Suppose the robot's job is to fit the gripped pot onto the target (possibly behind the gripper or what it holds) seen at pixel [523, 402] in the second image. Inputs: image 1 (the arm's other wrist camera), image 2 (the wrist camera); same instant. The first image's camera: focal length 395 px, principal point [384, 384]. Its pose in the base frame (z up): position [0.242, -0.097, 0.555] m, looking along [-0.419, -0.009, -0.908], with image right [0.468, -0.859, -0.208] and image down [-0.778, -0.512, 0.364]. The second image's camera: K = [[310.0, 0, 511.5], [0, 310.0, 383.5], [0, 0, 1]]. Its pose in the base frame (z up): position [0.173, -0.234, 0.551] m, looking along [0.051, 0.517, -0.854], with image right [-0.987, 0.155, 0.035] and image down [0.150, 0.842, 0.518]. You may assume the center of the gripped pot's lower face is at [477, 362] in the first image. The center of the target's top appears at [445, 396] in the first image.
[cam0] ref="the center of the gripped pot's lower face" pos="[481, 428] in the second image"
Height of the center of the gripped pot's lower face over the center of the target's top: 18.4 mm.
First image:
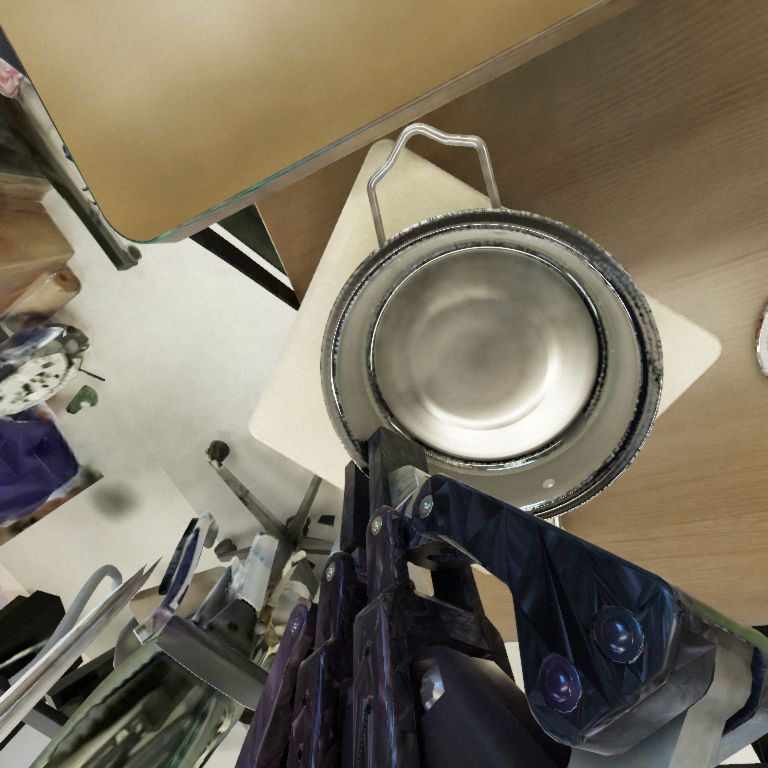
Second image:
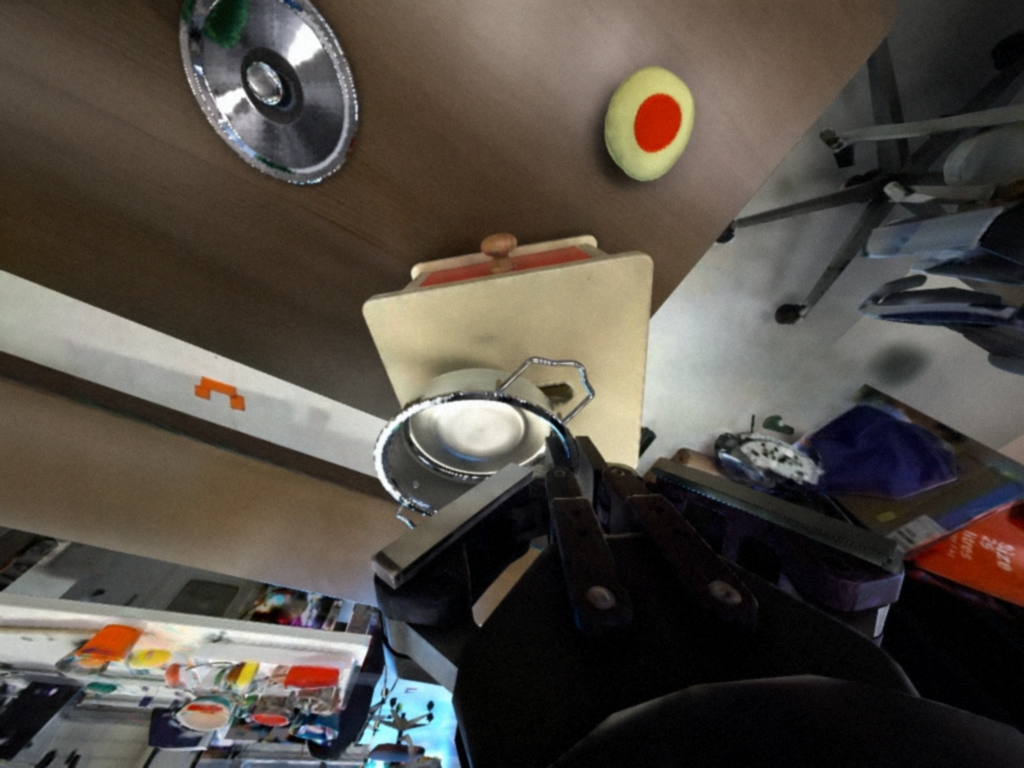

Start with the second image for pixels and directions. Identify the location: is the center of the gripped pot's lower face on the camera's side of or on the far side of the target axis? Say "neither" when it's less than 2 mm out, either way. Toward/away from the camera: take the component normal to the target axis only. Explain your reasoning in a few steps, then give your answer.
The second image: leading end at [481, 428], target at [523, 402]
The first image: leading end at [477, 362], target at [445, 396]
Let g be the gap along the axis, d the offset away from the second image's camera, and s the offset to the right in the second image
s ≈ -24.9 mm
In the second image it looks 12.0 mm out along the axis: 0.57 g + 0.81 d + 0.09 s = 12.0
In the first image it looks -14.2 mm out along the axis: 0.4 g - 0.49 d + 0.78 s = -14.2
Solving: g = 18.6 mm, d = 4.5 mm
=> Far side
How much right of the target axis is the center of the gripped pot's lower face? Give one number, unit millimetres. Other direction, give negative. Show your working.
Leading end at [481, 428], target at [523, 402]
Gap along the axis ≈ 18.4 mm
Pushed straight on, it lands at [482, 409]
Its miss has a component of 40.4 px left
Scale that way ≈ 1.62 px/mm
Offset = 40.4 / 1.62 = 24.9 mm
=> -24.9
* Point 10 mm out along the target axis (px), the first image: [443, 406]
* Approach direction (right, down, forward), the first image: [0.21, -0.36, 0.91]
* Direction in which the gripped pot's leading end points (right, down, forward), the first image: [0.28, -0.30, 0.91]
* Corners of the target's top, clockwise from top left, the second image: [355, 304], [656, 253], [638, 471], [438, 498]
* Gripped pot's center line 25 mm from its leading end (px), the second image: [479, 464]
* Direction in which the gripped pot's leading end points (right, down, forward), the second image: [-0.04, -0.60, 0.80]
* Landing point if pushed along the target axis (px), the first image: [477, 348]
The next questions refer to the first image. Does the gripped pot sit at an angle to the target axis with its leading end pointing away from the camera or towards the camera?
Away
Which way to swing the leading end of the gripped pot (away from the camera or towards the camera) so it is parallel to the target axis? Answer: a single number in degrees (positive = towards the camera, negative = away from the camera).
+3
